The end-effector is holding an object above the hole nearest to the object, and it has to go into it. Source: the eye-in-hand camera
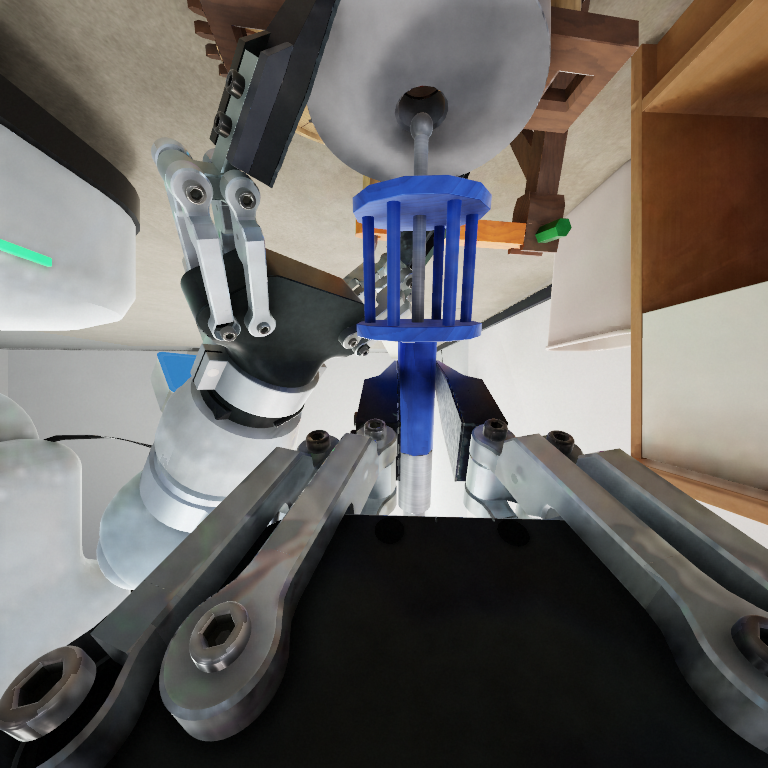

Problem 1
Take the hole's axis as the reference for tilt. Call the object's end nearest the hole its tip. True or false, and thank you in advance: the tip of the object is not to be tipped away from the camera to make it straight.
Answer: False
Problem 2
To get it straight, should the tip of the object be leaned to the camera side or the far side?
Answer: Lean it 15.3° to the far side.
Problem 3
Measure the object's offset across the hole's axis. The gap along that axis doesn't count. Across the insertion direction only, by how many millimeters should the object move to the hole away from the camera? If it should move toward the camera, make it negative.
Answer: +2 mm
